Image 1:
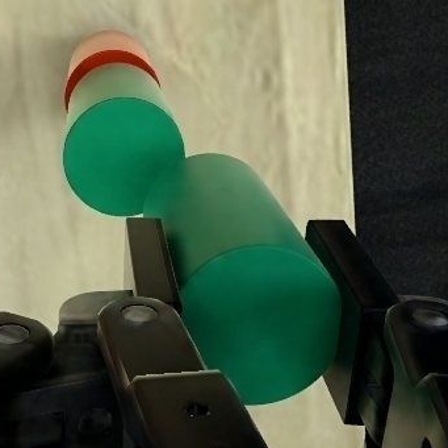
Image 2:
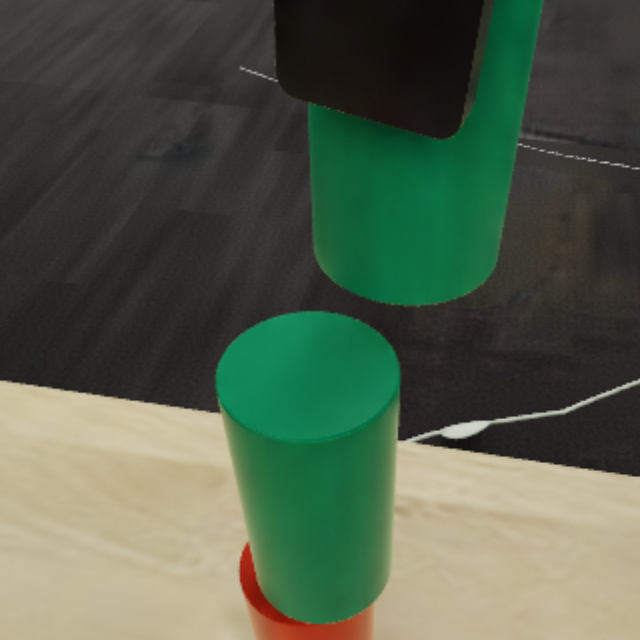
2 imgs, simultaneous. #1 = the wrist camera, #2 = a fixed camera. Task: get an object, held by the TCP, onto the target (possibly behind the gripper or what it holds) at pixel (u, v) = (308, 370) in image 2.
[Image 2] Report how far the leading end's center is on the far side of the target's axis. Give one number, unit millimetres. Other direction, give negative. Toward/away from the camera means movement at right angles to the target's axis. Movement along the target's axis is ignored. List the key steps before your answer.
Image 2: leading end at (405, 248), target at (308, 370)
Image 1: leading end at (206, 215), target at (123, 158)
Let g be the gap along the axis, d the offset away from image 2's camera, and s the offset to the right in image 2
s ≈ 15.9 mm
In image 2 it looks 18.2 mm out along the axis: 0.7 g + 0.71 d - 0.07 s = 18.2
In image 1 it looks 16.9 mm across the axis (right is positive): 0.98 d + 0.21 s = 16.9
Solving: g = 13.6 mm, d = 13.8 mm
Answer: +13.8
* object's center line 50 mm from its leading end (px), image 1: (246, 305)
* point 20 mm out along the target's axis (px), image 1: (126, 180)
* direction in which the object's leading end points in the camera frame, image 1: [0.01, -0.34, 0.94]
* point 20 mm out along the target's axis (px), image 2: (299, 270)
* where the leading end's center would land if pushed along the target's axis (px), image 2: (403, 311)
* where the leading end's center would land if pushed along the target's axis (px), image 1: (200, 198)
